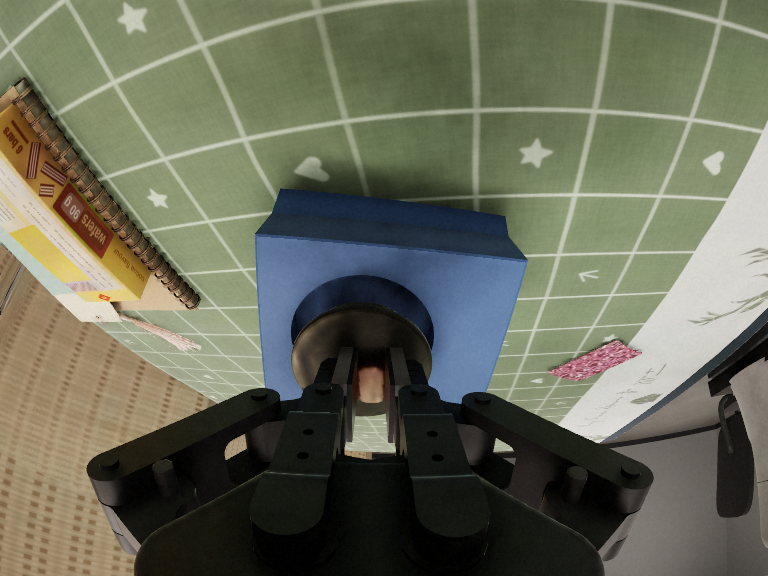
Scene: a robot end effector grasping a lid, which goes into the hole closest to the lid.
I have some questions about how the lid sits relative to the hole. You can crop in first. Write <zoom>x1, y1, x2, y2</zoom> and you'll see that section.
<zoom>210, 190, 500, 480</zoom>
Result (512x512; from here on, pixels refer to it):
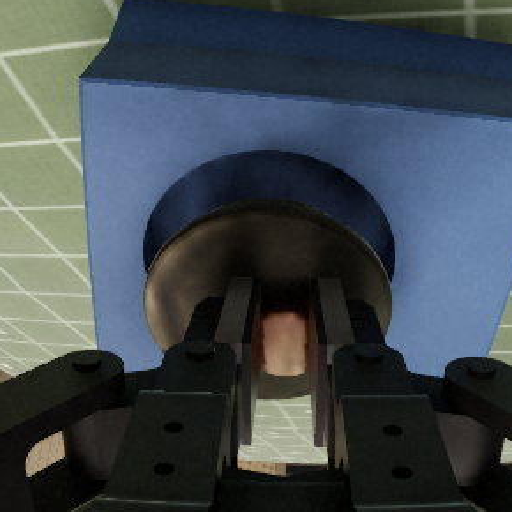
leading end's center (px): (268, 280)
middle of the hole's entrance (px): (268, 264)
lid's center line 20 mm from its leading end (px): (266, 333)
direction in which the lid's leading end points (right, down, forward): [-0.02, -0.48, 0.88]
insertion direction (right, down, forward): [-0.01, -0.47, 0.88]

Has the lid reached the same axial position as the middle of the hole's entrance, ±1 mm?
yes
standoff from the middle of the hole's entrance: 0.3 mm
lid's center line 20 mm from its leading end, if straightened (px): (266, 332)
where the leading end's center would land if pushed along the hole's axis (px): (268, 279)

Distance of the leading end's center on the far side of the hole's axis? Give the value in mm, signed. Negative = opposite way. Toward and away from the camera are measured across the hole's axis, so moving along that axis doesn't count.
4.7
